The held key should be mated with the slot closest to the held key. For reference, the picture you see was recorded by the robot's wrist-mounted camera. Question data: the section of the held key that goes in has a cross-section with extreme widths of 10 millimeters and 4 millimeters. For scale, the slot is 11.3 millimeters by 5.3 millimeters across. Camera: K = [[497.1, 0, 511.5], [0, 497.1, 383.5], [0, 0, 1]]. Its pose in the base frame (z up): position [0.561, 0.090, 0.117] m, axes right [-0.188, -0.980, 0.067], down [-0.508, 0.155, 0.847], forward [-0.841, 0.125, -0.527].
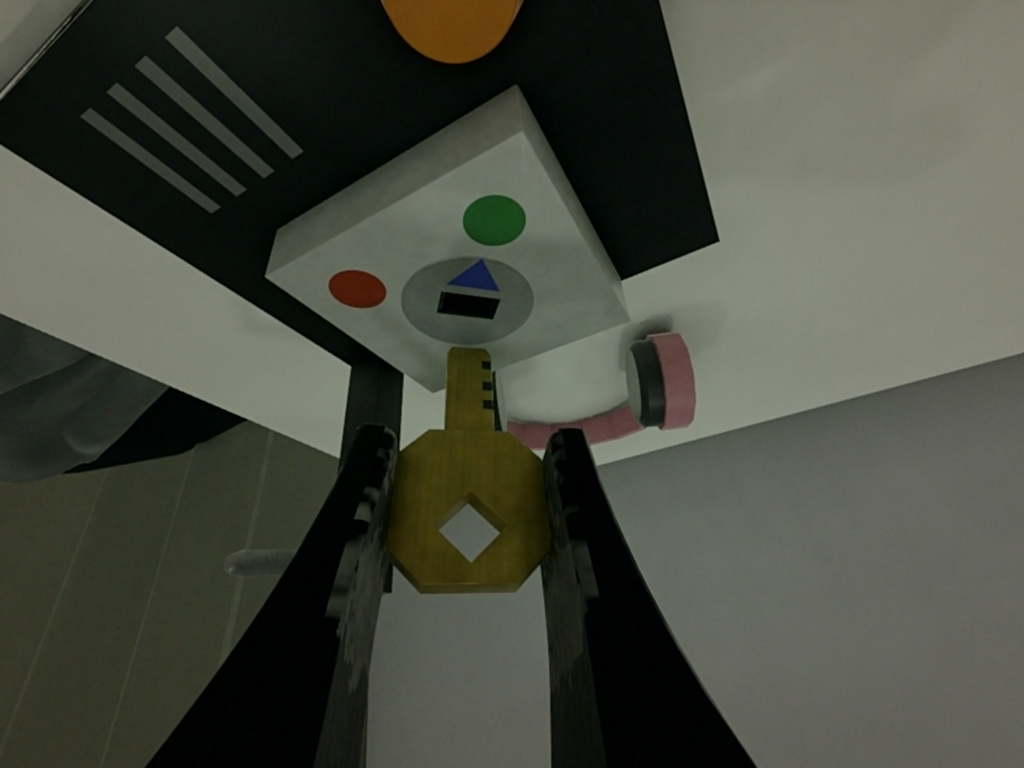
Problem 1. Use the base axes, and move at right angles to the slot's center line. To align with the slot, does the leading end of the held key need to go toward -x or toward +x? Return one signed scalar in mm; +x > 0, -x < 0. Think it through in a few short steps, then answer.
Move to the right ≈ 0.2 mm, along [-0.24, -0.97, 0.00]
Move away from the viewer ≈ -7.9 mm, along [-0.97, 0.24, 0.00]
x: 0.2 × -0.24 + -7.9 × -0.97 = 7.6 mm
=> 7.6
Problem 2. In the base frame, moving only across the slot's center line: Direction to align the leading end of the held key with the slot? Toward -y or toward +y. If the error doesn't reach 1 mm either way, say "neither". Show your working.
Move to the right ≈ 0.2 mm, along [-0.24, -0.97, 0.00]
Move away from the viewer ≈ -7.9 mm, along [-0.97, 0.24, 0.00]
y: 0.2 × -0.97 + -7.9 × 0.24 = -2.1 mm
=> -y
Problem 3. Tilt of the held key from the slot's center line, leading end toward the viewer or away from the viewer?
away
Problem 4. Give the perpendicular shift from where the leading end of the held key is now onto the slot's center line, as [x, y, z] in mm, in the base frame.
[7.6, -2.2, 0.0]
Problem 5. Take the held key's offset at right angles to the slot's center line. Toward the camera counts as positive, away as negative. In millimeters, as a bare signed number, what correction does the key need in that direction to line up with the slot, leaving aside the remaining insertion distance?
7.9
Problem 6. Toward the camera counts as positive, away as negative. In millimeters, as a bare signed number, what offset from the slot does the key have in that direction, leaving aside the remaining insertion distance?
-7.9
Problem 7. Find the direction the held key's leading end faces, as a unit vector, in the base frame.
[-0.13, 0.02, -0.99]
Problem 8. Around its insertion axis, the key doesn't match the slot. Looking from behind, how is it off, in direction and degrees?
Counter-clockwise by 6°
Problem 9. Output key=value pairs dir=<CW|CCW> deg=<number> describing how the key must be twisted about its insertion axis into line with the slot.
dir=CW deg=6
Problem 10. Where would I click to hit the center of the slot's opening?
(468, 306)
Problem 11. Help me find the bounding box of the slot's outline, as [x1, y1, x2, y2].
[439, 293, 497, 317]
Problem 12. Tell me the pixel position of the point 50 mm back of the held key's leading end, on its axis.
(469, 564)
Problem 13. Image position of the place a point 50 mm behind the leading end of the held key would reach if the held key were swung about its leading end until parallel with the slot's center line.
(474, 574)
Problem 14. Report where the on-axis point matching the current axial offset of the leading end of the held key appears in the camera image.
(468, 328)
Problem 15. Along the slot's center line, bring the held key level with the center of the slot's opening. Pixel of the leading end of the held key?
(467, 328)
